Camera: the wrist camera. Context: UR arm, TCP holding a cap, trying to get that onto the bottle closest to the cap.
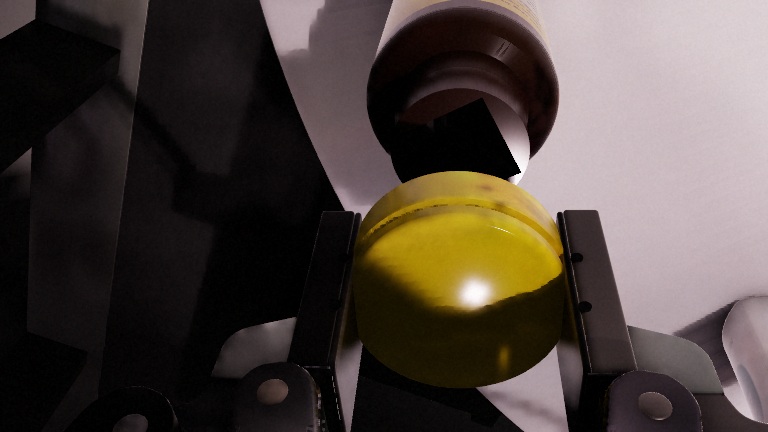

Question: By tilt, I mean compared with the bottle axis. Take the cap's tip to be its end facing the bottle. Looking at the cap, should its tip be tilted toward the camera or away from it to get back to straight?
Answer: toward

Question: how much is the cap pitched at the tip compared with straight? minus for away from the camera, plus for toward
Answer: -2°

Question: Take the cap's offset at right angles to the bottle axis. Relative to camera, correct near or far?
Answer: Near

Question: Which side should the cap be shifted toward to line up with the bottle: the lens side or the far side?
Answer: the lens side
